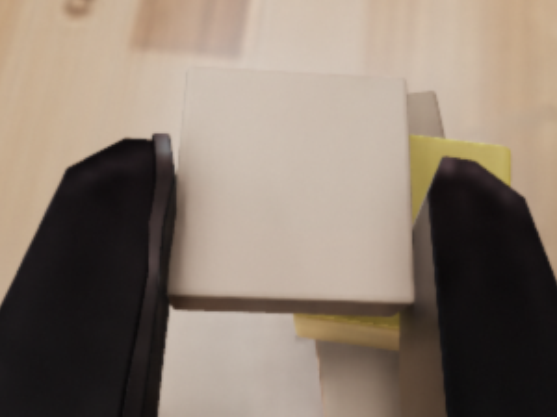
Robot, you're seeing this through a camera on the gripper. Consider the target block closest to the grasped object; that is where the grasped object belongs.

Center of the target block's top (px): (406, 225)
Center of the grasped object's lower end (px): (287, 204)
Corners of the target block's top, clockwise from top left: (315, 119), (513, 143), (510, 345), (289, 314)
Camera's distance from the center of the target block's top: 11.9 cm
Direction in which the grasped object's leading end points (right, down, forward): [-0.10, 0.46, 0.88]

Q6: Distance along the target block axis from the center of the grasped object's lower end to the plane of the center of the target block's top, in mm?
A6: Unclear when looking along the axis: about 0 to 11 mm. A look from the side would help.
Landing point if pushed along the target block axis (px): (287, 207)
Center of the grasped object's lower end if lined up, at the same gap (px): (407, 222)

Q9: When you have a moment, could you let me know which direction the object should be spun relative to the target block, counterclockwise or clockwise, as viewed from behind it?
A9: Clockwise

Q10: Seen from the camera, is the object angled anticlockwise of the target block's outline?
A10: Yes

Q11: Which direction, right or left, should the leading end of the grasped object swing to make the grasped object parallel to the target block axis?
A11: Right

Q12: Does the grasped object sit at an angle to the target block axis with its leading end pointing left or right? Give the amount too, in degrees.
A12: Left, 6°

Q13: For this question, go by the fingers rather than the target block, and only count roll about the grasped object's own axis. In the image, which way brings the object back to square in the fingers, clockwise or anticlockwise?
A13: clockwise

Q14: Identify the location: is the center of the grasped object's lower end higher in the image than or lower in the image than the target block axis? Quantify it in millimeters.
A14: Higher, 2.6 mm
